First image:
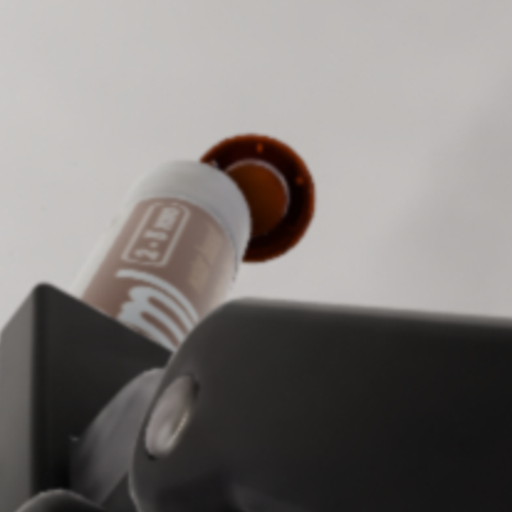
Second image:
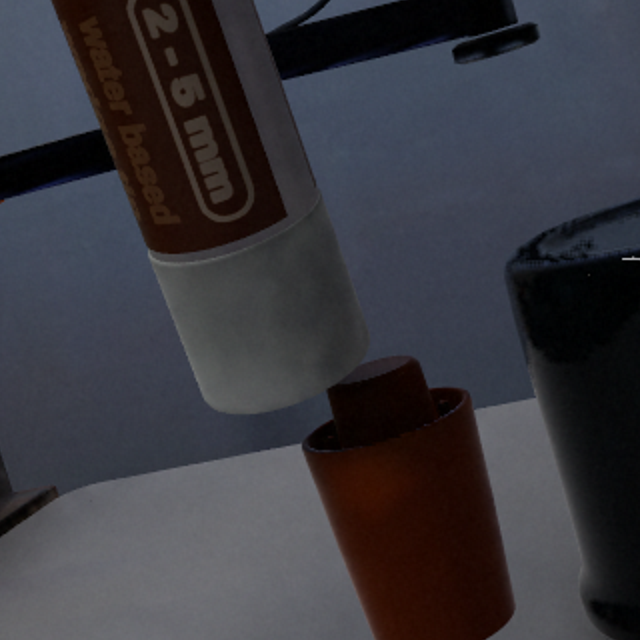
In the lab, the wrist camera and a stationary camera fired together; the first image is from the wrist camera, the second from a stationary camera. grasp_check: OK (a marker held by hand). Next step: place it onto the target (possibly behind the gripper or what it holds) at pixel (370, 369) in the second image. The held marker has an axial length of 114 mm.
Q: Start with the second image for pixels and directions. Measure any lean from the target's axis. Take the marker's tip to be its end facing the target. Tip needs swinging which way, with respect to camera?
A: Toward the camera.
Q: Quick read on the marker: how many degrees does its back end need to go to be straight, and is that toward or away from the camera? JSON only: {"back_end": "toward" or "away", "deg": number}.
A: {"back_end": "away", "deg": 14.8}
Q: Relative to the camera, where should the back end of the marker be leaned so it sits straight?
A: Away from the camera
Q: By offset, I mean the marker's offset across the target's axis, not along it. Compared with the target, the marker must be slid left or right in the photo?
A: Right
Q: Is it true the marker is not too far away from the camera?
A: Yes
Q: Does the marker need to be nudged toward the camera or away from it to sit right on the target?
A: Away from it
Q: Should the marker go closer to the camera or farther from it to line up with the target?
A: Farther
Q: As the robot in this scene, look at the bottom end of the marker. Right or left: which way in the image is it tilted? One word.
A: right
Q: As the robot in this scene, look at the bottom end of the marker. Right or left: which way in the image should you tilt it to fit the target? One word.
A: left
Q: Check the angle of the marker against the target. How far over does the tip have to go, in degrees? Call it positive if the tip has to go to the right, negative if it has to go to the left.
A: -2.8°
